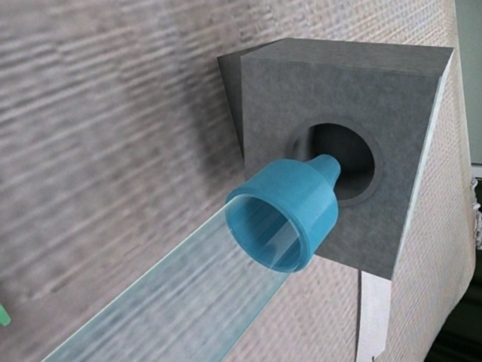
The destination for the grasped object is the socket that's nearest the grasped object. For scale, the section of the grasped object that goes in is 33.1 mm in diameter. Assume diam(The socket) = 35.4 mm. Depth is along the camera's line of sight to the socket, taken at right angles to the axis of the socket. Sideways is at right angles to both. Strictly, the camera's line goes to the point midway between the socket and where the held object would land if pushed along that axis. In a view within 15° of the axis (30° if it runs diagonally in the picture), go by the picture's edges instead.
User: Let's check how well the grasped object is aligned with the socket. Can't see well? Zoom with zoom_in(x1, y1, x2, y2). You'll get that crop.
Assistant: zoom_in(170, 72, 460, 362)
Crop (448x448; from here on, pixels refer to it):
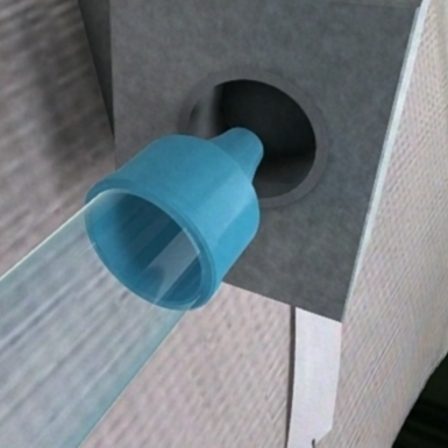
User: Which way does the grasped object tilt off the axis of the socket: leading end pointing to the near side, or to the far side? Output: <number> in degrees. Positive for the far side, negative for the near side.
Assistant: -8
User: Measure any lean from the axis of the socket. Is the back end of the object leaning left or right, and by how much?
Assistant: Left, 4°
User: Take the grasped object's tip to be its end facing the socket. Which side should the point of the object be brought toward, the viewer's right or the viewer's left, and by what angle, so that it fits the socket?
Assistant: The viewer's left, 4°
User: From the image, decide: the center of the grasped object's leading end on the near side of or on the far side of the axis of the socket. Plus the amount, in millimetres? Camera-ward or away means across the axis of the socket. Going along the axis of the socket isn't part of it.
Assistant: Far side, 0.5 mm
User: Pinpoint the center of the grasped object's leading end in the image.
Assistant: [244, 145]
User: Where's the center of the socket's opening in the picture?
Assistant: [248, 141]
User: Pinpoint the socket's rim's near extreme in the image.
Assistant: [286, 93]
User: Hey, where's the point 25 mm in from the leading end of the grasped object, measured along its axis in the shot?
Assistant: [197, 193]
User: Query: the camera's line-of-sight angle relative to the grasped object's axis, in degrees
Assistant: 40°
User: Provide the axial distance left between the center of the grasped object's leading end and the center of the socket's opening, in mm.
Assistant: 1.7 mm
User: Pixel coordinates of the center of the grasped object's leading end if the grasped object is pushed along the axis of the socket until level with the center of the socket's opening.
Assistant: [246, 142]
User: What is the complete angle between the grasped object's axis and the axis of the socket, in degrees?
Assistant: 9°
